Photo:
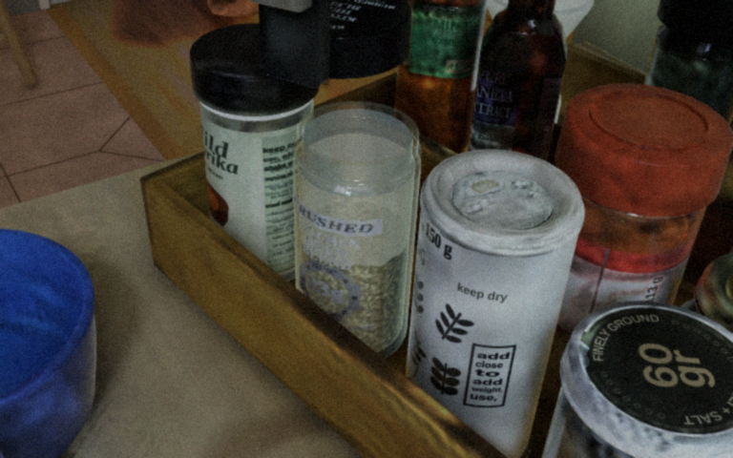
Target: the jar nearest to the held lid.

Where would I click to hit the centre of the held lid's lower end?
(337, 45)
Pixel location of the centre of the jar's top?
(357, 131)
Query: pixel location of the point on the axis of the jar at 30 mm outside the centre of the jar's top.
(360, 53)
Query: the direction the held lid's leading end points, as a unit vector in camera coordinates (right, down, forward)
[-0.04, 0.79, 0.61]
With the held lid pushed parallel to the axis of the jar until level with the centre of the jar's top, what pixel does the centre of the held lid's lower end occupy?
(336, 124)
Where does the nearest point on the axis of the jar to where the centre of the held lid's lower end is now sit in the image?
(360, 52)
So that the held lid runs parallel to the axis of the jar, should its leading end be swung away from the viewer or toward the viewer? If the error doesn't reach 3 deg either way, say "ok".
ok
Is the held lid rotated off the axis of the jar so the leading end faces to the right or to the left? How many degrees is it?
0.2 deg left
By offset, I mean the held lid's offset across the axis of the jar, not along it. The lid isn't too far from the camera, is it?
Yes, it is.
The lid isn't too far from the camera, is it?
Yes, it is.
